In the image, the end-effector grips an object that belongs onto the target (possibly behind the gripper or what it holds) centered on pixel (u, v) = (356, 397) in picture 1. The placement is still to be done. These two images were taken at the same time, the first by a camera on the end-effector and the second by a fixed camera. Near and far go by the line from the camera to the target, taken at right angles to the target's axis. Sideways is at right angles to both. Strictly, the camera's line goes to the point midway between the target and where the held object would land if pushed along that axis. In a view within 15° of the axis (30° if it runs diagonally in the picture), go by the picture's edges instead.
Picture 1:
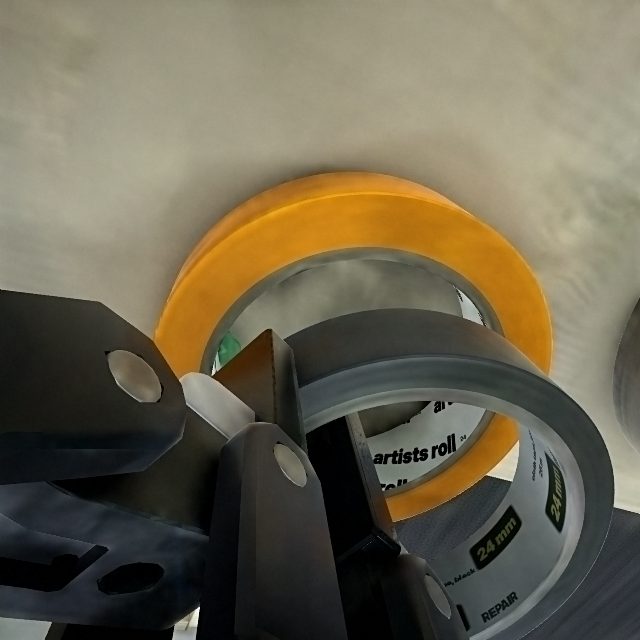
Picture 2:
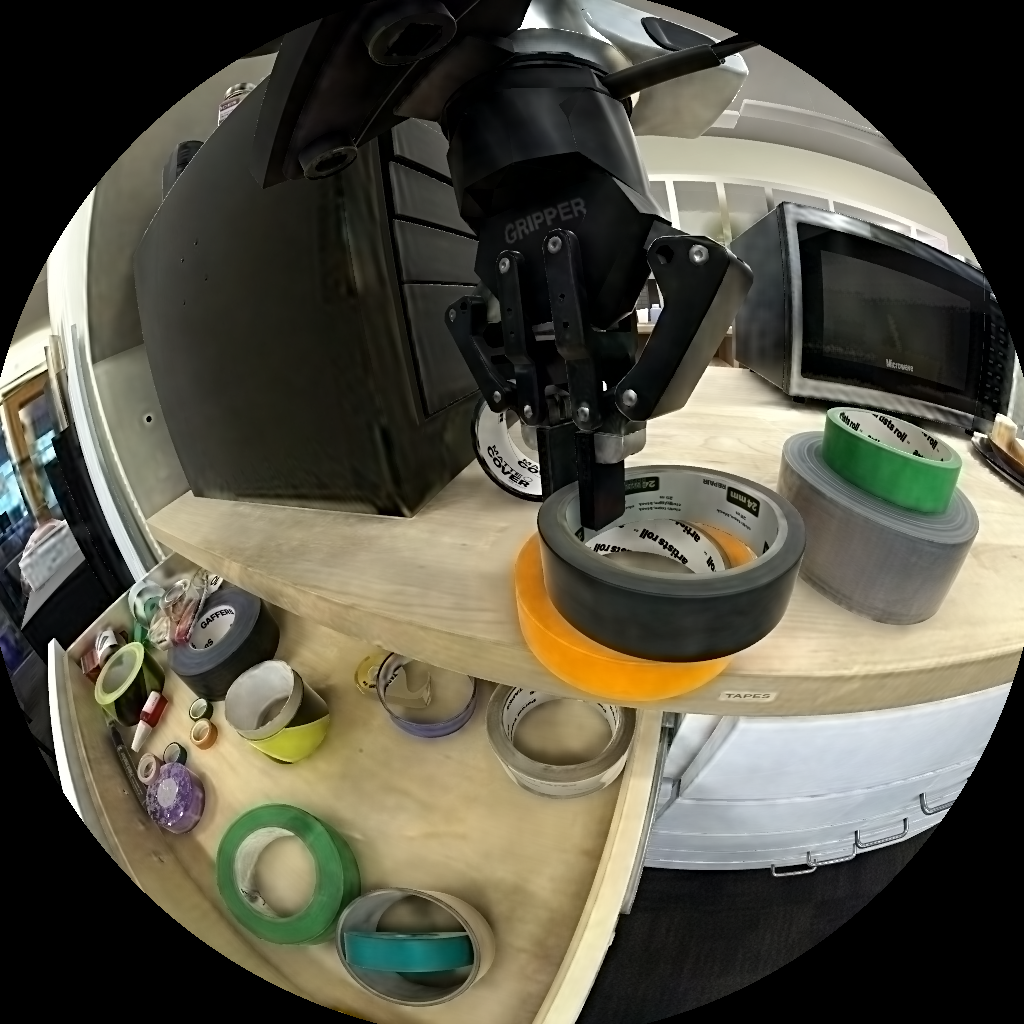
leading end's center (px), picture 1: (380, 472)
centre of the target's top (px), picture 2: (638, 560)
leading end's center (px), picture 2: (669, 567)
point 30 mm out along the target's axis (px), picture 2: (642, 497)
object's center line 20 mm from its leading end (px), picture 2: (672, 519)
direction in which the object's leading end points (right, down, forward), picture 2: [0.14, 0.90, 0.41]
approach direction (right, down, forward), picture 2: [0.13, 0.86, 0.49]
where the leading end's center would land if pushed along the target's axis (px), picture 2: (666, 585)
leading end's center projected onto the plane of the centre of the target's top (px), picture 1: (373, 447)

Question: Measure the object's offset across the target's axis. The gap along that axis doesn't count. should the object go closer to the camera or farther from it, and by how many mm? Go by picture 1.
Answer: closer to the camera, 18.9 mm

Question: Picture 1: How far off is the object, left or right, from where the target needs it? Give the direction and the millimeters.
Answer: 1.1 mm right

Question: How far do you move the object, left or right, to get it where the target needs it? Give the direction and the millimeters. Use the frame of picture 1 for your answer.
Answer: 1.1 mm left

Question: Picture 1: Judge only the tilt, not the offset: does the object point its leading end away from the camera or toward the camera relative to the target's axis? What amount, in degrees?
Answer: away, 5.1°

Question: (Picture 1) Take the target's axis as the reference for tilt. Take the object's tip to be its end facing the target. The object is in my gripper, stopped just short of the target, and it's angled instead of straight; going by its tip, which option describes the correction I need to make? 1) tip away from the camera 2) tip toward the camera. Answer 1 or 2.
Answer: 2

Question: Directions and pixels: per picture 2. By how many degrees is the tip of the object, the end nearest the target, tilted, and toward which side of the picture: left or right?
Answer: 2.4° to the right
